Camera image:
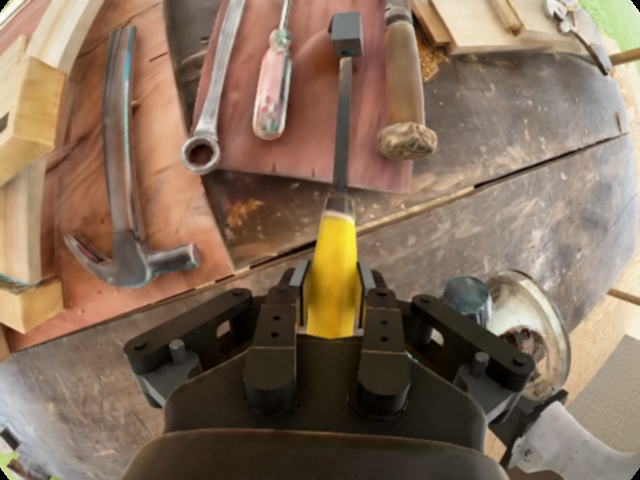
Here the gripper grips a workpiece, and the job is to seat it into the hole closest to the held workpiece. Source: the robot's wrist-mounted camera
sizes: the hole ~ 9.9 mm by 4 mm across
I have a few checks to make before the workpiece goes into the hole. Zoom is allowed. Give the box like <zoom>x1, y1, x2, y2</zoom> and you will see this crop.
<zoom>290, 10, 390, 110</zoom>
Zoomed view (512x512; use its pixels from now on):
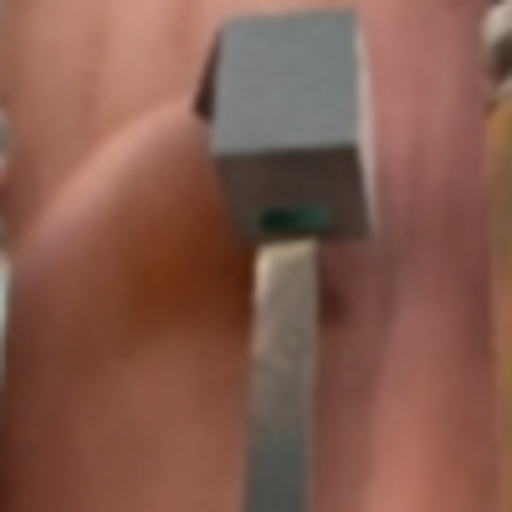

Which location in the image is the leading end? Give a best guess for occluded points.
(288, 243)

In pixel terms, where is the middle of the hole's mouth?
(290, 219)

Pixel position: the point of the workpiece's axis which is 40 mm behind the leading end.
(279, 441)

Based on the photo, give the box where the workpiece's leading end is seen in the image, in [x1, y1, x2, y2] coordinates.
[259, 237, 316, 250]

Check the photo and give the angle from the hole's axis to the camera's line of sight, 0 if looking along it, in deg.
42 degrees

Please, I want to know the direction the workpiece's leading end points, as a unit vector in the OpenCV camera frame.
[0.07, -0.99, 0.12]

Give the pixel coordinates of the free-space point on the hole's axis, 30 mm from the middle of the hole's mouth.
(285, 356)

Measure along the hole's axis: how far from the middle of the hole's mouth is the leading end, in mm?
4 mm

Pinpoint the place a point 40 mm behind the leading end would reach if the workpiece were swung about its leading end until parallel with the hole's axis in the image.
(280, 438)

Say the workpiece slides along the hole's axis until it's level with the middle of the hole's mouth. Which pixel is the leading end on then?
(288, 225)

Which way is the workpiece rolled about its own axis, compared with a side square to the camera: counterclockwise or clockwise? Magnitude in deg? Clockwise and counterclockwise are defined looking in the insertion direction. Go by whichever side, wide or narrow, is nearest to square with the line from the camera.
Can't tell exactly from this view: probably between 7 degrees clockwise and 24 degrees counterclockwise. I'd look again from closer, or from another side.

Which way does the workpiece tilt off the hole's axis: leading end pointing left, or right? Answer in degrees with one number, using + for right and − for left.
0

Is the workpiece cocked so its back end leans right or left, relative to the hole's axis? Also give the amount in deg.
0 degrees

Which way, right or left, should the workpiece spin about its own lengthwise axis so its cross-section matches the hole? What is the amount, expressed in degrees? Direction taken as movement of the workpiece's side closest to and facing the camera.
Hard to tell from this view: probably between 3 degrees right and 34 degrees right. I'd look again from closer, or from another side.
